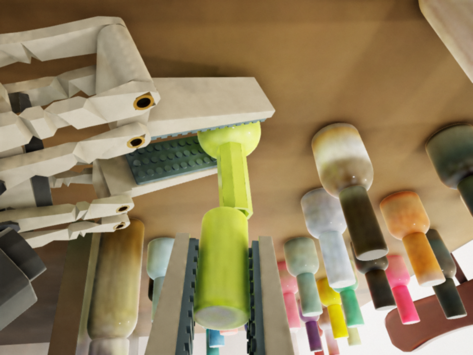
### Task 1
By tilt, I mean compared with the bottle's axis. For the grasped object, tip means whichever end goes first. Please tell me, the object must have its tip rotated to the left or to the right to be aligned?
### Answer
To the left.
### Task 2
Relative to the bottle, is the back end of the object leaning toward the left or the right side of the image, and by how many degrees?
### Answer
Toward the left side, 4.8 degrees
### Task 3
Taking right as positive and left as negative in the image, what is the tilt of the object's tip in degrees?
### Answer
4.8°
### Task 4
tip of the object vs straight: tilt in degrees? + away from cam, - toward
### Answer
+13.4°
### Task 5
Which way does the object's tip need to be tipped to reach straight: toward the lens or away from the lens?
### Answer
Toward the lens, by 13.4°.
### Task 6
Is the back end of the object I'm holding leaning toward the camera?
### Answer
Yes.
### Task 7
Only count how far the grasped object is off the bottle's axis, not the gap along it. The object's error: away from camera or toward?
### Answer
Toward the camera.
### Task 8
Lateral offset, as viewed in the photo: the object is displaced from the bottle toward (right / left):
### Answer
Left
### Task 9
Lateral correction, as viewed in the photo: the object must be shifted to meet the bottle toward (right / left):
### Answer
Right
